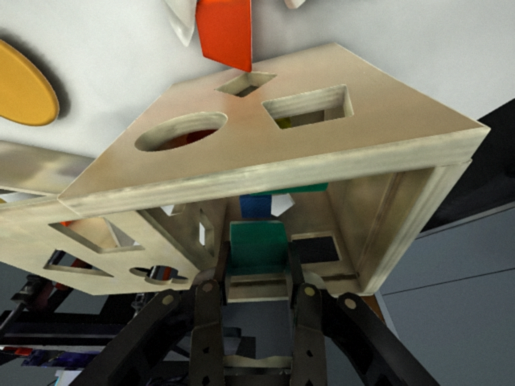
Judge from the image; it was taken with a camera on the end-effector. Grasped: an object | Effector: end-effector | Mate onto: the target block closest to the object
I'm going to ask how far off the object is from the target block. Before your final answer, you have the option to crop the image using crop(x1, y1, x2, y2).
crop(200, 180, 320, 300)
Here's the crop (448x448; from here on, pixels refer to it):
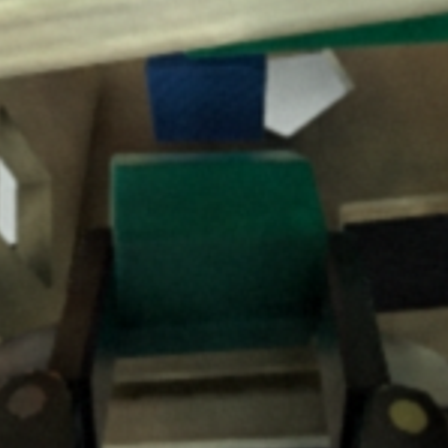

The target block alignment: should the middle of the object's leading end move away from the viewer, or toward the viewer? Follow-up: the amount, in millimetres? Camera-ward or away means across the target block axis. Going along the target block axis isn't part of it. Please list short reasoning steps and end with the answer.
Leading end at (199, 172), target block at (207, 108)
Gap along the axis ≈ 20.9 mm
Pushed straight on, it lands at (201, 101)
Its miss has a component of 6.9 px toward the viewer
Scale that way ≈ 2.54 px/mm
Offset = 6.9 / 2.54 = 2.7 mm
So: 2.7 mm away

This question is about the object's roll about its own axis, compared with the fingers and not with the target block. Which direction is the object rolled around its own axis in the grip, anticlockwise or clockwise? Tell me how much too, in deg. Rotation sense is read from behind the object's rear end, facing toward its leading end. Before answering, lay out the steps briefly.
Across its leading end, its midline runs from (110, 174) to (284, 169)
Square in the fingers, that would run from (110, 180) to (286, 164)
So it's rolled about 7° clockwise
So: 7° clockwise

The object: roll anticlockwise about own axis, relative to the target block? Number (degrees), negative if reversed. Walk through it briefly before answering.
Across its leading end, its midline runs from (110, 174) to (284, 169)
Matched to the target block, that would run from (111, 181) to (286, 162)
So it's rolled about 8° clockwise
So: -8

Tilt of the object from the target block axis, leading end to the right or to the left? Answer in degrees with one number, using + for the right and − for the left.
-7

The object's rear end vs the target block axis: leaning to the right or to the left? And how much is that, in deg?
7° right

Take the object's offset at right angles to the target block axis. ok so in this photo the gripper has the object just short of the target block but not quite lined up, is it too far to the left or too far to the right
too far to the left
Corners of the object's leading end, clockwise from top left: (110, 149), (292, 146), (277, 191), (109, 196)
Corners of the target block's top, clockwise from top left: (143, 69), (268, 67), (264, 143), (154, 144)
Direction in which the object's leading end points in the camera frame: [-0.11, -0.73, 0.68]
